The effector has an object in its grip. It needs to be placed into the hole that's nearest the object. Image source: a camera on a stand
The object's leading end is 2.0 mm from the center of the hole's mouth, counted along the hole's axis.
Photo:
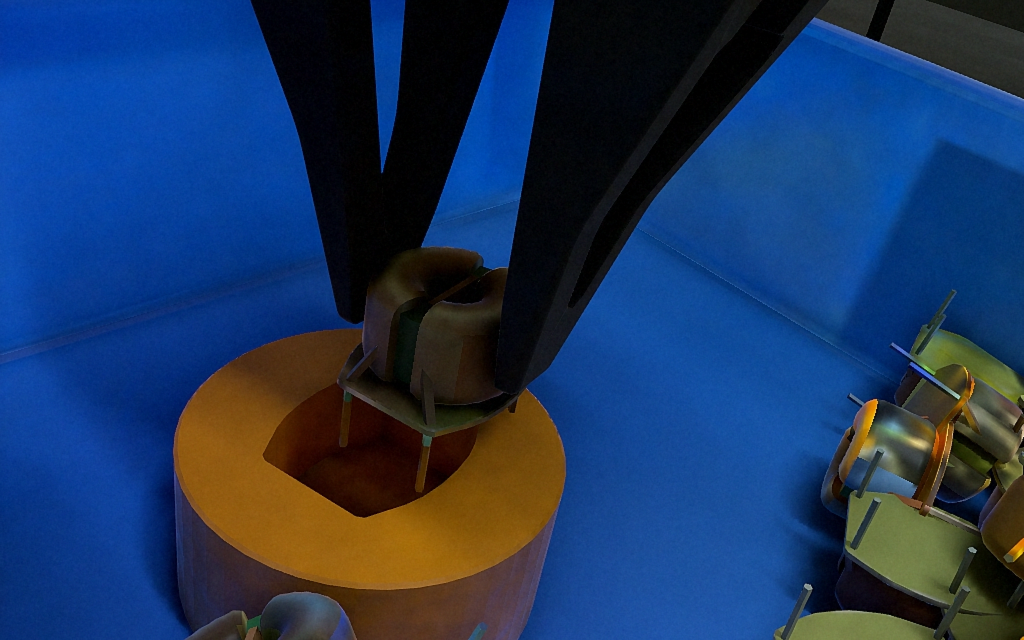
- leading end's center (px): (431, 427)
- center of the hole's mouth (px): (377, 435)
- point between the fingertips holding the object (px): (441, 346)
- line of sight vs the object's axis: 51 degrees
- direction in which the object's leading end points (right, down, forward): [-0.17, 0.84, 0.52]
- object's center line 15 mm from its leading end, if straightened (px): (442, 356)
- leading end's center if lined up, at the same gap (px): (378, 426)

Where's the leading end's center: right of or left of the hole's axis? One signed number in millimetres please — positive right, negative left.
8.9

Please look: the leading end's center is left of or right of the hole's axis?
right

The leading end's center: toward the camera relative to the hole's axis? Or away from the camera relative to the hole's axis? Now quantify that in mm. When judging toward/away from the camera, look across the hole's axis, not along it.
away, 1.5 mm

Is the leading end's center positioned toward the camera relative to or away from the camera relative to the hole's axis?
away
